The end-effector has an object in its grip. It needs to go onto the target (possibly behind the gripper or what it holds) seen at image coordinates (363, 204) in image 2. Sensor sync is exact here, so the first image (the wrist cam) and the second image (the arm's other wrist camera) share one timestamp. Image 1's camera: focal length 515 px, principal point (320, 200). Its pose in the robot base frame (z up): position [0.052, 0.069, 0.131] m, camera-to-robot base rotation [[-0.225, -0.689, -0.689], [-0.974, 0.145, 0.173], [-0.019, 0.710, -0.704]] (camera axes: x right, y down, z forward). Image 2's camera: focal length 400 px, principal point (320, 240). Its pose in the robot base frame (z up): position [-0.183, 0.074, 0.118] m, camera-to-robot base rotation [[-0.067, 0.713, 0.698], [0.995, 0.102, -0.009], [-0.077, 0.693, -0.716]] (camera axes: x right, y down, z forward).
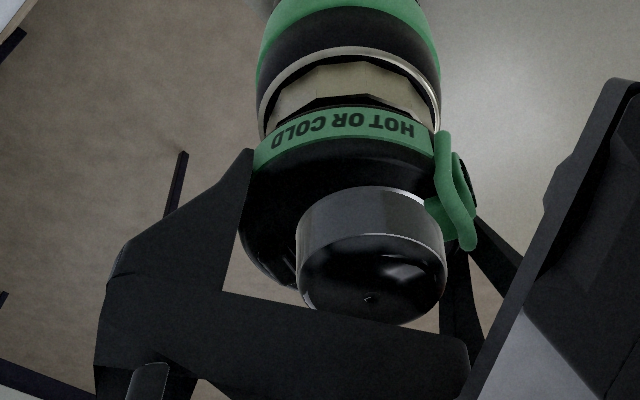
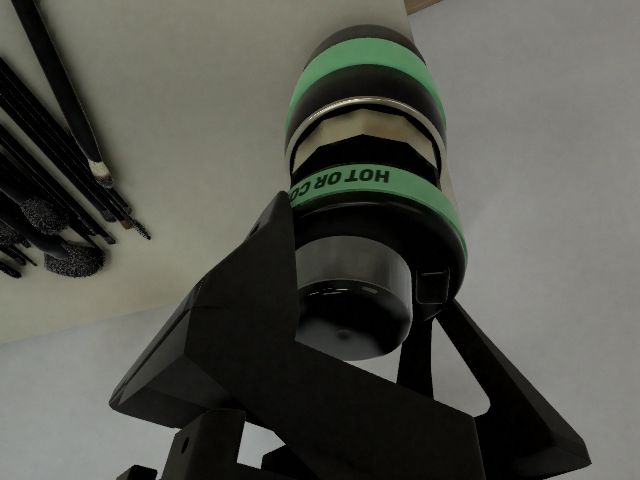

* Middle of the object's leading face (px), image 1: (349, 188)
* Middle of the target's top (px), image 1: (349, 166)
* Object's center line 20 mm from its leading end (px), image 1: (350, 230)
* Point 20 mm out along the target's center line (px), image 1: (351, 204)
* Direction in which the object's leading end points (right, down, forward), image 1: [0.02, -0.70, 0.71]
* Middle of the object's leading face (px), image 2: (362, 236)
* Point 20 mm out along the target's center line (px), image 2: (364, 236)
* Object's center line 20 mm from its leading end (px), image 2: (361, 273)
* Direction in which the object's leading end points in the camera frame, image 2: [0.08, -0.70, 0.71]
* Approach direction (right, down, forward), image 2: [0.08, -0.69, 0.72]
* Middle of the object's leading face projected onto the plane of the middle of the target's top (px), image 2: (362, 211)
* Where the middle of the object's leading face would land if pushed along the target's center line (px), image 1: (348, 159)
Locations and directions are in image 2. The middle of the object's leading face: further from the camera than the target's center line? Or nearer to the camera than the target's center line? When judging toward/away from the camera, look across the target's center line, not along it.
Further
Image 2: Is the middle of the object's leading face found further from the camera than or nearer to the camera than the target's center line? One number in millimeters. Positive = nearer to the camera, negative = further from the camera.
-4
